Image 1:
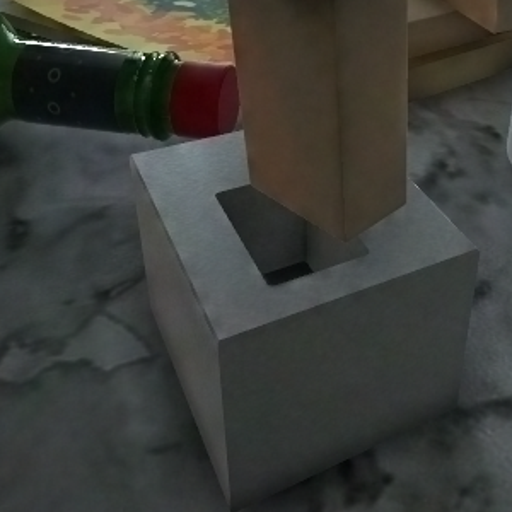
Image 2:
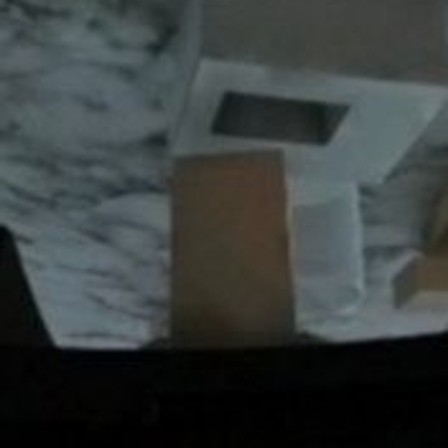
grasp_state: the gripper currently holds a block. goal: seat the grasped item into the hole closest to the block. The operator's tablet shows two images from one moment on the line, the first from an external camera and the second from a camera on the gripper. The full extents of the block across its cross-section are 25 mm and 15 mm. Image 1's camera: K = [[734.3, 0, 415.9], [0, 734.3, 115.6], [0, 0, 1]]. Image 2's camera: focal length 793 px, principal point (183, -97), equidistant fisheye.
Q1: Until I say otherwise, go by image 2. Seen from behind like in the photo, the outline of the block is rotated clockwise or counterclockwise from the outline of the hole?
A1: counterclockwise
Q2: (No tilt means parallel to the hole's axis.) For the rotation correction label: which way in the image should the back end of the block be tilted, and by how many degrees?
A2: Left, 3°
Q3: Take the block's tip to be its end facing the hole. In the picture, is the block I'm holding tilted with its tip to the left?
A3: Yes
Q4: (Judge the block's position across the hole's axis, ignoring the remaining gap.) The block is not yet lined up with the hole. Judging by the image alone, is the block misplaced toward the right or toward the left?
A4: Toward the left
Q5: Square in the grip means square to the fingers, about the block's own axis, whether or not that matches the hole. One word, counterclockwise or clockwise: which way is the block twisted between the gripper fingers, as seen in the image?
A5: counterclockwise
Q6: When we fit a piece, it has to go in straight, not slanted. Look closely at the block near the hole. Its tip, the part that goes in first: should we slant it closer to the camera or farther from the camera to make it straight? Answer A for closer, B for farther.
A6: A
